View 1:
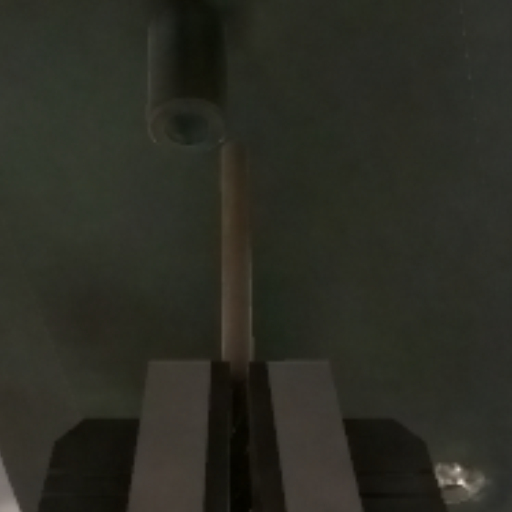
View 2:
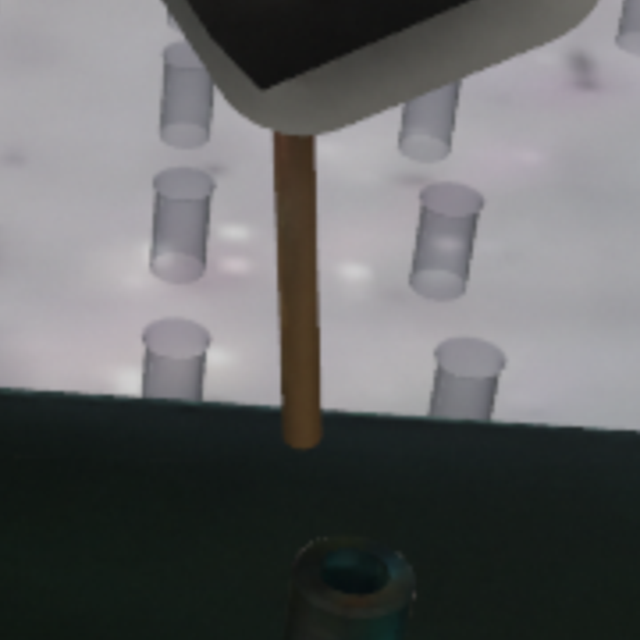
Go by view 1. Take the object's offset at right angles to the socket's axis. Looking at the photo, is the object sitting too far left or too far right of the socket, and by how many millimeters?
Too far right, 4.4 mm
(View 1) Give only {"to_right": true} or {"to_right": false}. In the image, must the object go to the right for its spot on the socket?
{"to_right": false}
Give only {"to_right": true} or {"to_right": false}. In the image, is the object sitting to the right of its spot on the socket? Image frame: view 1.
{"to_right": true}
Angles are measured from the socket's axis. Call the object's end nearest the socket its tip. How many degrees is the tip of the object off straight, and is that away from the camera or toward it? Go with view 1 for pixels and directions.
7°, away from the camera
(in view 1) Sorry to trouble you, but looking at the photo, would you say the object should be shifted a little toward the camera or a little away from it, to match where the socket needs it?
away
